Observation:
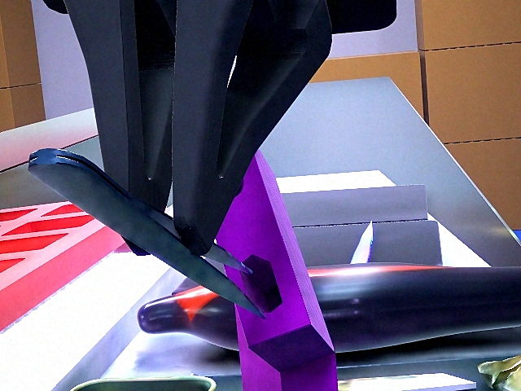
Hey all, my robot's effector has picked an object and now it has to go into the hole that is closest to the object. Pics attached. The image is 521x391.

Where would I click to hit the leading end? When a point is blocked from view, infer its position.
[258, 295]
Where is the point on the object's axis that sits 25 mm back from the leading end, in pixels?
[237, 281]
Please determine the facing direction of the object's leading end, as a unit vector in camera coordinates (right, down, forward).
[0.21, 0.24, 0.95]
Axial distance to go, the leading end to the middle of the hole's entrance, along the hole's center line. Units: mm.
10.1 mm
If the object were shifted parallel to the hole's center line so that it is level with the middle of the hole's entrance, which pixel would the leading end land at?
[266, 303]
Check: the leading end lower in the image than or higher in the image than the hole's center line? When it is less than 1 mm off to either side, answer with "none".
Lower
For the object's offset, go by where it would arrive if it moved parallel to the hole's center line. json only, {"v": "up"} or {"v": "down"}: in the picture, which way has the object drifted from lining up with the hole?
{"v": "down"}
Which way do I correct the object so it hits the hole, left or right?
left
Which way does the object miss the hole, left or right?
right
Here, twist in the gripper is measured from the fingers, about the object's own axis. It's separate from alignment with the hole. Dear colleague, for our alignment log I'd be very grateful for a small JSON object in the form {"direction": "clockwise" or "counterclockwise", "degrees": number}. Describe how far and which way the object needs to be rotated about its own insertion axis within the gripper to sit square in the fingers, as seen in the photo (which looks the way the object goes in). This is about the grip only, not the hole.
{"direction": "clockwise", "degrees": 17}
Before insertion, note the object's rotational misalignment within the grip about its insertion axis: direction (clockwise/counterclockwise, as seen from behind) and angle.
Counterclockwise, 17°
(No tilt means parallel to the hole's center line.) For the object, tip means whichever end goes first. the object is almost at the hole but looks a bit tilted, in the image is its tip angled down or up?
its tip is angled up.
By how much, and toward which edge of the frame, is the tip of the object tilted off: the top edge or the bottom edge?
6° toward the top edge
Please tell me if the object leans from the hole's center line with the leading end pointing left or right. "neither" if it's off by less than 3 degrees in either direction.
neither
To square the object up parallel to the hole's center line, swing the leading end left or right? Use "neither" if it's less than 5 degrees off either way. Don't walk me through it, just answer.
neither
